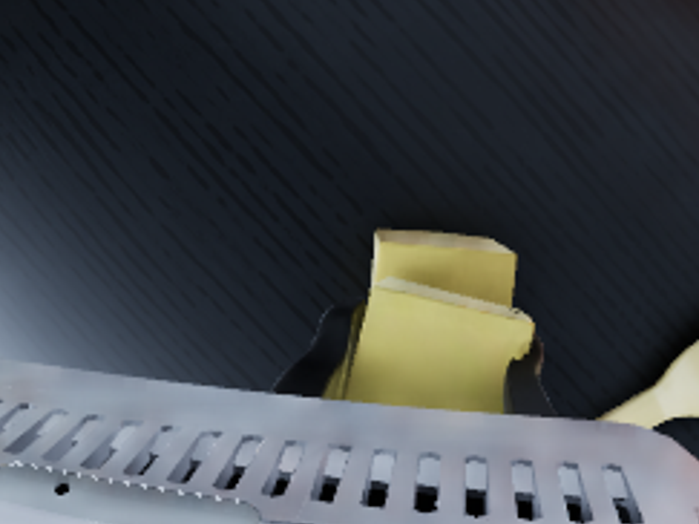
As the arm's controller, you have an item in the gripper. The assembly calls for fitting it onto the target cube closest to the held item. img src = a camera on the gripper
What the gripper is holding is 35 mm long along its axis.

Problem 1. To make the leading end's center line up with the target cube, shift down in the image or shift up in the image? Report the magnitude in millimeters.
Up, 9.7 mm
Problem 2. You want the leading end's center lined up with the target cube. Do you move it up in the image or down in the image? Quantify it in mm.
Up, 9.7 mm
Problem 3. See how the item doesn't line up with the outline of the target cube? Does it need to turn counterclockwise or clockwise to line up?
counterclockwise
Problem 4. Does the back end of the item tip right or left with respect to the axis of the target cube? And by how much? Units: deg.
Left, 5.3°
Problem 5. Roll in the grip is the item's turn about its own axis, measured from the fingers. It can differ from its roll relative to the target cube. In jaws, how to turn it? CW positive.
-8.6°
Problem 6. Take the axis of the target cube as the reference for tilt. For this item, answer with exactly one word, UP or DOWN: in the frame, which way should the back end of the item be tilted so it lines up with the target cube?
DOWN
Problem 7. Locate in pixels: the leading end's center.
[439, 359]
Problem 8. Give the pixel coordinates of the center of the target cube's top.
[441, 316]
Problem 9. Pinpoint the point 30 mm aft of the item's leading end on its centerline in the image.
[436, 383]
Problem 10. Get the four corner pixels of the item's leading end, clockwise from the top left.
[387, 275], [525, 310], [490, 441], [354, 407]
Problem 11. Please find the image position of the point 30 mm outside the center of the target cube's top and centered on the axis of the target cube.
[452, 346]
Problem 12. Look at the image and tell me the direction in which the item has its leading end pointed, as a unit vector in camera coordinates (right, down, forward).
[0.03, -0.03, 1.00]
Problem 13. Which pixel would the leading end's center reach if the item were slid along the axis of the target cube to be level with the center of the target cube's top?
[438, 354]
